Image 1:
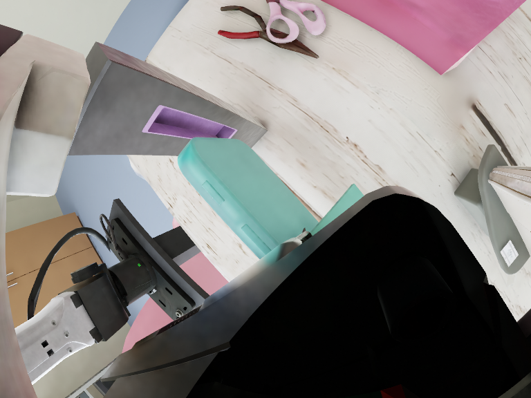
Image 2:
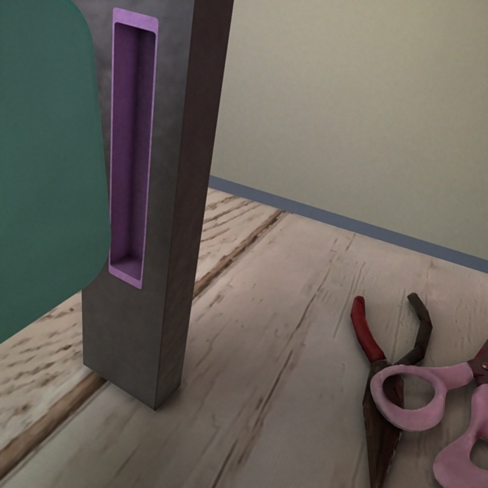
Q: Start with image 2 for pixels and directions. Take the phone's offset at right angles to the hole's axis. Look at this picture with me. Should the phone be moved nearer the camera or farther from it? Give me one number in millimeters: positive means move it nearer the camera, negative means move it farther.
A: -9.7 mm
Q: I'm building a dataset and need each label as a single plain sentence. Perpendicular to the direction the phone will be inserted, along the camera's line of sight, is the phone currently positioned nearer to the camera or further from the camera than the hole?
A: It is positioned nearer to the camera.
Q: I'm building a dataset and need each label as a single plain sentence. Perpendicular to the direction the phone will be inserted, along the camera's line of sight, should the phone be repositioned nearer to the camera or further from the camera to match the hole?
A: It should be repositioned further from the camera.
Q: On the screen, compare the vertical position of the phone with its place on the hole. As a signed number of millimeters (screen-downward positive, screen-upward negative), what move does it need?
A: +8.6 mm
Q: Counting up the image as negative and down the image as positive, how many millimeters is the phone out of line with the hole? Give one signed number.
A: -8.6 mm
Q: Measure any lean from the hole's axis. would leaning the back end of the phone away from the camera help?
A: no
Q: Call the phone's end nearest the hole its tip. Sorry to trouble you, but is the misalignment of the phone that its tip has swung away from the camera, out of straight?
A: No
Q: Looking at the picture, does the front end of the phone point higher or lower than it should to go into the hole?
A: higher
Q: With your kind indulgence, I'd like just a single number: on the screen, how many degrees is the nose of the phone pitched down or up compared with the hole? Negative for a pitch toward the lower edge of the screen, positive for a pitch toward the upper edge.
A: +5°
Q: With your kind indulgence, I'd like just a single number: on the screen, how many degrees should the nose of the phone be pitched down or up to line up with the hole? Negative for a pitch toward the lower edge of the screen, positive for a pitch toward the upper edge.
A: -5°
